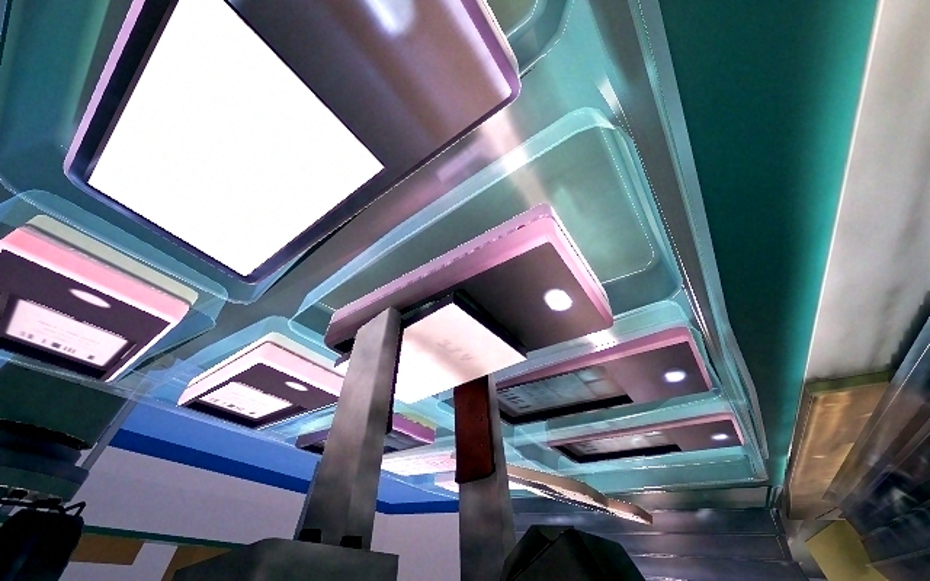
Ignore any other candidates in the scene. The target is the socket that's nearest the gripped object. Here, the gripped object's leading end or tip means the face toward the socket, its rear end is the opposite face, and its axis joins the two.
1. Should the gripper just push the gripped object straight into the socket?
No. Twist the gripped object 5° clockwise, as seen from its rear end. Then slide it straight in.
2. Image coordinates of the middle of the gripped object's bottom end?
[427, 354]
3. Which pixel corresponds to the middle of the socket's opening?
[427, 347]
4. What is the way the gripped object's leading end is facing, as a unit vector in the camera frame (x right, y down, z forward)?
[0.05, -0.73, 0.68]
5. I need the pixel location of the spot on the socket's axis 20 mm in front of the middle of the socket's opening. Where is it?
[420, 394]
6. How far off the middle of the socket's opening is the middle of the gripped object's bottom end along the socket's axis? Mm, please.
3.3 mm
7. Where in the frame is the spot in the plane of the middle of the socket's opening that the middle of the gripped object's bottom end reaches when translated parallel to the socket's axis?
[428, 347]
